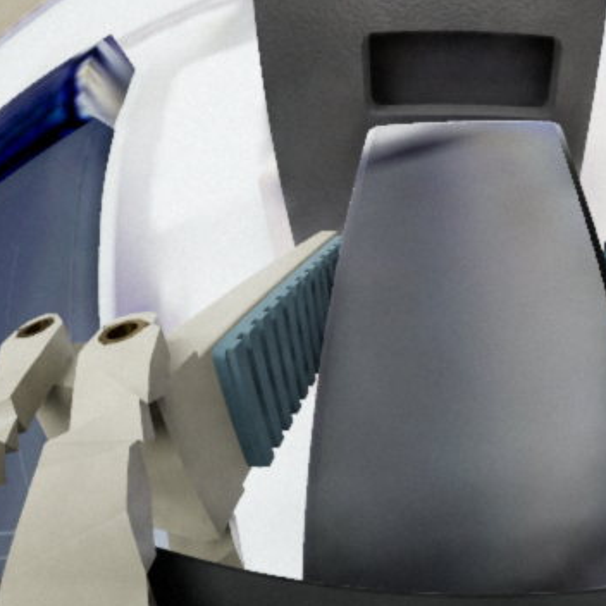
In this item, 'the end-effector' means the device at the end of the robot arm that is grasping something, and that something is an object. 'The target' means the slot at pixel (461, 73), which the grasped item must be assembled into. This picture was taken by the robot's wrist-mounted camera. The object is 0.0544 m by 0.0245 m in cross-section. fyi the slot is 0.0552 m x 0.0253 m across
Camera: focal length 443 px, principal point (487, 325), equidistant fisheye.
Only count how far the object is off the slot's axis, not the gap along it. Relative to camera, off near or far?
Far
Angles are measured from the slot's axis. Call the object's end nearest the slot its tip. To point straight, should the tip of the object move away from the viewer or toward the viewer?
away
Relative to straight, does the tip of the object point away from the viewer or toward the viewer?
toward
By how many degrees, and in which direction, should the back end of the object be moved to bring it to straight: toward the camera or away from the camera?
12°, toward the camera
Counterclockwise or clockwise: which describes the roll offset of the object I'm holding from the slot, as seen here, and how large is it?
Counterclockwise, 2°.
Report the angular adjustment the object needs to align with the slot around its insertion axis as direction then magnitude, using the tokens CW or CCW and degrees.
CW 2
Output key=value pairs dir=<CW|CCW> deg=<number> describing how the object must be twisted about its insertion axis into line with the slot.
dir=CW deg=2
